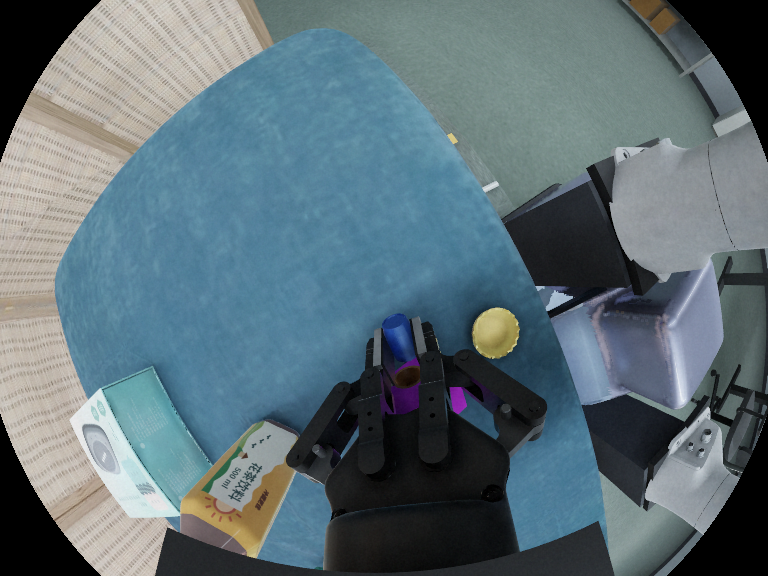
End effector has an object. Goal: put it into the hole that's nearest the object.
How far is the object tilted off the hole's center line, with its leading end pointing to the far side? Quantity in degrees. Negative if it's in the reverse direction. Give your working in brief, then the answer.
If it were straight, the object would be seen about 56° from end-on
It's seen about 51° from end-on
Its rear end leans 56 - 51 = 5° to the near side, so its leading end points to the far side
Answer: 5

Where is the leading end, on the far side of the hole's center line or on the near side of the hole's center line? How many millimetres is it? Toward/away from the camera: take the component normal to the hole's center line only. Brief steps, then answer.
Leading end at (407, 352), hole at (408, 376)
Gap along the axis ≈ 18.8 mm
Pushed straight in, it lands at (415, 371)
Its miss has a component of 1.4 px to the far side
Scale that way ≈ 0.82 px/mm
Offset = 1.4 / 0.82 = 1.7 mm
Answer: far side, 1.7 mm
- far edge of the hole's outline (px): (405, 369)
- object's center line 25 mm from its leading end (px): (395, 325)
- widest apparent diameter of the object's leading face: 27 px
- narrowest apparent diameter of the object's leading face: 17 px
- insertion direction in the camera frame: [0.36, 0.87, 0.33]
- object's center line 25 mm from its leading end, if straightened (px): (395, 323)
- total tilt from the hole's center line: 5 degrees
